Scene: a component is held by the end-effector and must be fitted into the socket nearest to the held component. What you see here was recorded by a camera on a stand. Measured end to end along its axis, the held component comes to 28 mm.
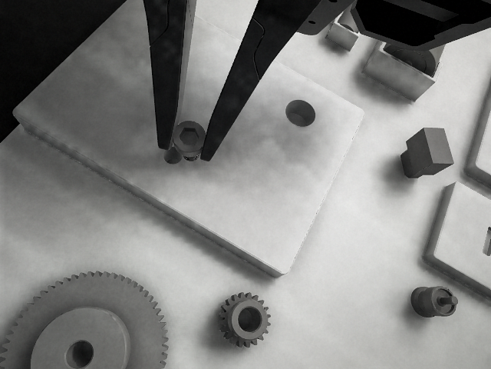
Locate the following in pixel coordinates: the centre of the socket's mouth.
(172, 155)
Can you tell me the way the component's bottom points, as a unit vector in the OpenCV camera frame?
[-0.13, 0.13, 0.98]
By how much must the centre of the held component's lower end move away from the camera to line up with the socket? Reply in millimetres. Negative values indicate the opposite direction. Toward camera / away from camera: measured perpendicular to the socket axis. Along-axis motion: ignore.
3.3
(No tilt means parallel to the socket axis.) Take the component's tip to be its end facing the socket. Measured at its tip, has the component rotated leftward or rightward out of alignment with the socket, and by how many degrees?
Rightward, 2.7°
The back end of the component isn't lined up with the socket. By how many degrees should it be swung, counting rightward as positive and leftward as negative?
+2.7°
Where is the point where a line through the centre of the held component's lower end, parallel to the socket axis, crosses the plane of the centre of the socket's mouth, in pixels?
(190, 161)
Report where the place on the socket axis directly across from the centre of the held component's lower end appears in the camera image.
(172, 146)
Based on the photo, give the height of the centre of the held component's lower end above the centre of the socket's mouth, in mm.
9.4
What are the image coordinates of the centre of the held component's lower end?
(191, 152)
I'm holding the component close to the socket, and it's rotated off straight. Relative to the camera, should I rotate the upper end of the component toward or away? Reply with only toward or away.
away
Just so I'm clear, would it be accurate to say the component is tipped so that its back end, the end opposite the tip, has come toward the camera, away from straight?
Yes
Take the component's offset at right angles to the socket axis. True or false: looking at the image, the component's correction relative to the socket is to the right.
False
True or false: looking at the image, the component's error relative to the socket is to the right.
True
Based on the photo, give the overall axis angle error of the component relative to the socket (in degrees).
13.0
